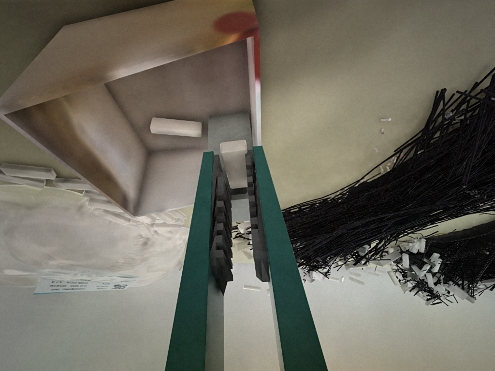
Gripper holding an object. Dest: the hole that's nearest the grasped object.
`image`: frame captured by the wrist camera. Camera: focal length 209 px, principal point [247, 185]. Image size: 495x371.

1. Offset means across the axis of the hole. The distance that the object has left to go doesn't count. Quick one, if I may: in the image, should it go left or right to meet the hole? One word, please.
left

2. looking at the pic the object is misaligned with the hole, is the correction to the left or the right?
to the left

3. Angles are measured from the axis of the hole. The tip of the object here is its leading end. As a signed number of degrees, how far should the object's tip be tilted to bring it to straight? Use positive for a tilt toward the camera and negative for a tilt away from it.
+5°

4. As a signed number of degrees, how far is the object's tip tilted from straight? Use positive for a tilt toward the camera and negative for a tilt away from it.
-5°

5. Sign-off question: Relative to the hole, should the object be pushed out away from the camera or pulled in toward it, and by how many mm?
In toward the camera, 1.8 mm

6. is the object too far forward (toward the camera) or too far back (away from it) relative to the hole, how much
too far back, 1.8 mm

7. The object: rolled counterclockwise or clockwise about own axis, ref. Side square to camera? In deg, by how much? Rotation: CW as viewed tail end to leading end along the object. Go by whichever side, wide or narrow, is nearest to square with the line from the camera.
Clockwise, 4°

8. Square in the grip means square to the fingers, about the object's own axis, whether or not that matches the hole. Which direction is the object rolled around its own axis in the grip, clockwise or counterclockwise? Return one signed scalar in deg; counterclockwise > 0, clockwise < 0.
1
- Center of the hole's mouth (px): [235, 188]
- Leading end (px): [240, 183]
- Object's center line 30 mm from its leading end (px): [233, 149]
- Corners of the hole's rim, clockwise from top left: [224, 184], [246, 181], [247, 193], [224, 195]
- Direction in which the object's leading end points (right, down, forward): [0.05, 0.45, 0.89]
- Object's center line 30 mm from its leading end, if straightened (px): [231, 143]
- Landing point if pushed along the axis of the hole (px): [240, 184]
